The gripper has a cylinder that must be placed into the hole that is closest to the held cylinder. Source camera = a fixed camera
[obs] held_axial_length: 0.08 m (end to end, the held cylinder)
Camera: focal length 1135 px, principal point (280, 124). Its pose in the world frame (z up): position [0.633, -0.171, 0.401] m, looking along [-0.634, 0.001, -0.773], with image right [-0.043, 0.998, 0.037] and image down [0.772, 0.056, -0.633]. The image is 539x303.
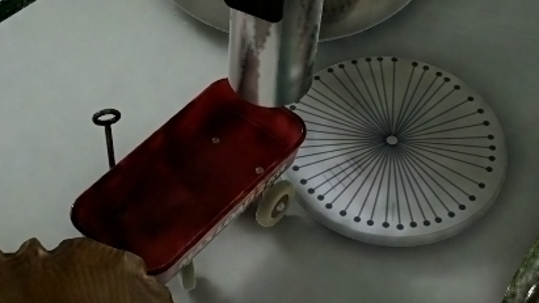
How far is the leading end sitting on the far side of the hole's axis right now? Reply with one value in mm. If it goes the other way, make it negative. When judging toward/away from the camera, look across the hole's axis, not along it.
15.1
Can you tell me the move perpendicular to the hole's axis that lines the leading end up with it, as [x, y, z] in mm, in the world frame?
[17.1, -28.8, 0.0]
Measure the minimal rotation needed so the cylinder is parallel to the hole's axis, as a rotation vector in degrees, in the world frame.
[2, 0, 0]
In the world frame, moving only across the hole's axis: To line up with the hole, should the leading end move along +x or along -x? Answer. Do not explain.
+x
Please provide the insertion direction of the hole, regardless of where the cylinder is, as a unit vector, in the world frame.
[0.00, 0.00, -1.00]
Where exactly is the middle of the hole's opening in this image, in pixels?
(192, 168)
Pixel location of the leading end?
(270, 75)
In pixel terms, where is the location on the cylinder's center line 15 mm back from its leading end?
(272, 48)
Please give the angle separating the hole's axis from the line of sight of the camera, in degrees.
37
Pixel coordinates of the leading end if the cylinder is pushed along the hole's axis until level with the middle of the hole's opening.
(267, 138)
